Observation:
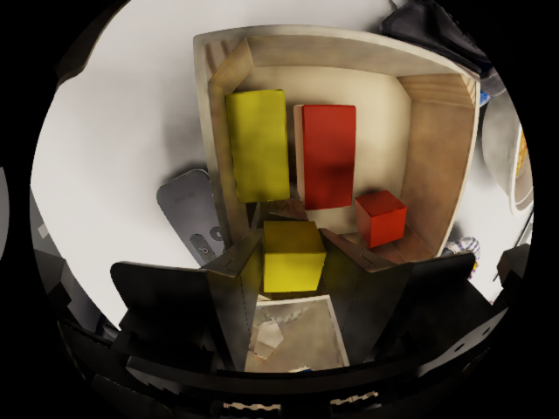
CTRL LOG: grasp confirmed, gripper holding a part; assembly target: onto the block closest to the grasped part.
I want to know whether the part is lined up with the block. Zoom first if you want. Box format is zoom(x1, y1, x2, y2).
zoom(210, 190, 360, 340)
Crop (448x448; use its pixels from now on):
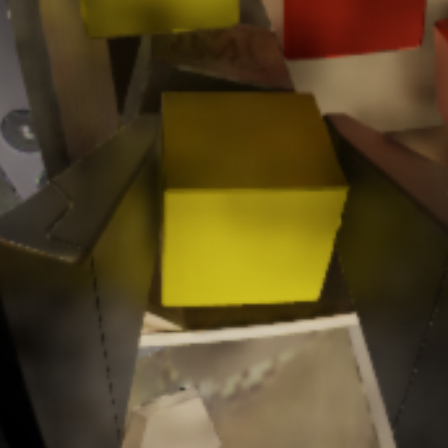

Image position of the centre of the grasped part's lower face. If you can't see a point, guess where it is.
(232, 151)

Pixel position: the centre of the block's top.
(205, 138)

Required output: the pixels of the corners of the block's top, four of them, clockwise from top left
(149, 59), (299, 92), (251, 203), (117, 179)

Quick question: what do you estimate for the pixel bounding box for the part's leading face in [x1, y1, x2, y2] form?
[159, 90, 313, 204]

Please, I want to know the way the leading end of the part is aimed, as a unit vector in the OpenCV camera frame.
[-0.08, -0.50, 0.86]

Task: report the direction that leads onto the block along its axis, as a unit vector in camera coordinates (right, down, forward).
[-0.07, -0.48, 0.87]

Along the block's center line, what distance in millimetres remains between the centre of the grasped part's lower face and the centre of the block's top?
1.2 mm

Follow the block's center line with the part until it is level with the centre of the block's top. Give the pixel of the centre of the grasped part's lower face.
(231, 148)

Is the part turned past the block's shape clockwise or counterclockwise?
counterclockwise

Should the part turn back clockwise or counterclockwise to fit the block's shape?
clockwise

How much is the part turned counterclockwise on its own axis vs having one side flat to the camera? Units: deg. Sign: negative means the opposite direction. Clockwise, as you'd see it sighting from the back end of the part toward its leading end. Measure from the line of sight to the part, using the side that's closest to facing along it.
-13

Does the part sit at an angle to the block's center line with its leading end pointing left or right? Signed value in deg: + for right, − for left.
0

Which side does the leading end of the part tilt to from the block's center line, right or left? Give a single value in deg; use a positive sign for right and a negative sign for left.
0

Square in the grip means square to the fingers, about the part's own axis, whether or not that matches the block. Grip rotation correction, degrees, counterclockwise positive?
+3°

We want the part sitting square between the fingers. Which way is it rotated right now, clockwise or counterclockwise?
Right now it's rotated clockwise, by 3°.

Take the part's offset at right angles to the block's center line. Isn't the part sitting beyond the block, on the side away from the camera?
Yes

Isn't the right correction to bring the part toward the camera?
Yes

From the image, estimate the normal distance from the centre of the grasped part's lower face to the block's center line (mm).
6.1 mm
